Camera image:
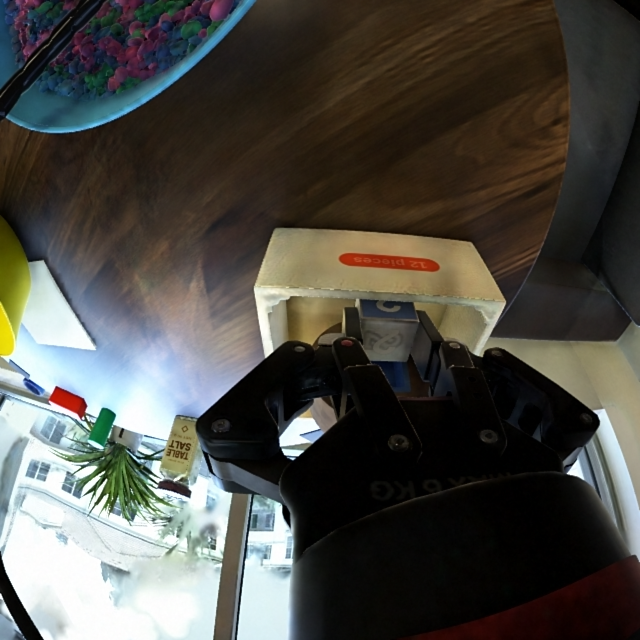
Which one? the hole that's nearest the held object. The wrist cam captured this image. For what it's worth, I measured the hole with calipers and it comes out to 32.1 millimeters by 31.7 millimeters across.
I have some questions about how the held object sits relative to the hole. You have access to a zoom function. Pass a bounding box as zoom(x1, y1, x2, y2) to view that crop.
zoom(310, 240, 460, 390)
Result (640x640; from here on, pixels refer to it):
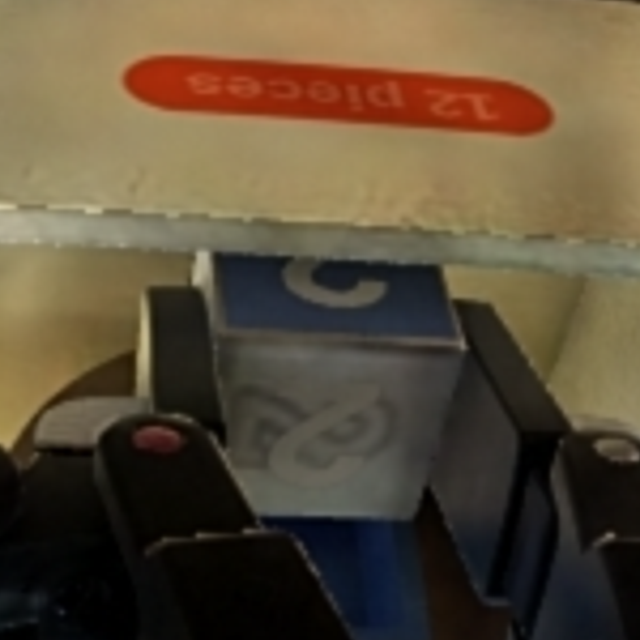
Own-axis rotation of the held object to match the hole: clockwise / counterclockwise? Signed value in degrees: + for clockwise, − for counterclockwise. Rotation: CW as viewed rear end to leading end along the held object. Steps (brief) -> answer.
Across its leading end, its midline runs from x=184, y=435 to x=399, y=444
Matched to the hole, that would run from x=184, y=434 to x=399, y=444
So it's rolled about 0°
=> 0
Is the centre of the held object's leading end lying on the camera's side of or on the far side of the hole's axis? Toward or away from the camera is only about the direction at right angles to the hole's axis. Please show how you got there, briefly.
Leading end at x=293, y=440, hole at x=272, y=525
Gap along the axis ≈ 2.7 mm
Pushed straight in, it lands at x=290, y=453
Its miss has a component of 74.7 px away from the camera
Scale that way ≈ 5.72 px/mm
Offset = 74.7 / 5.72 = 13.1 mm
=> Far side
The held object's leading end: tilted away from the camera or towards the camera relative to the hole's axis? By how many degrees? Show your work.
If it were straight, the held object would be seen about 43° from end-on
It's seen about 47° from end-on
Its rear end leans 47 - 43 = 4° away from the camera, so its leading end points towards the camera
=> 4° towards
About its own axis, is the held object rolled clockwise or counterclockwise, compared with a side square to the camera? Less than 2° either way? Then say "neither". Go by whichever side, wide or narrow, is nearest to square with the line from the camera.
Counterclockwise
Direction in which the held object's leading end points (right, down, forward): [-0.03, 0.77, 0.64]
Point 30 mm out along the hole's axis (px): x=308, y=362
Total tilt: 5°
